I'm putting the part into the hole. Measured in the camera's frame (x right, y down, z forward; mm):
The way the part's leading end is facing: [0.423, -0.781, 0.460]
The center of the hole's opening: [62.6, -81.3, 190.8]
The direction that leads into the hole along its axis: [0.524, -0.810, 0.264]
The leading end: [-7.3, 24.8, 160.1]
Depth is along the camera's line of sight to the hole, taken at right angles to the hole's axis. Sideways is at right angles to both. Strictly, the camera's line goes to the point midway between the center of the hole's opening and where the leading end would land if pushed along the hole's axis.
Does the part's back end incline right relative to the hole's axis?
yes

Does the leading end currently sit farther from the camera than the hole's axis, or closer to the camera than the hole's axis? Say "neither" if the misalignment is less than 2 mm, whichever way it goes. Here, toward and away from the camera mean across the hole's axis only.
farther

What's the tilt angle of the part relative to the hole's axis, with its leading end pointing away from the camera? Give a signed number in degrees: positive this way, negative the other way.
12

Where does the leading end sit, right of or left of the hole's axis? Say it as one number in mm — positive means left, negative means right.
1.4
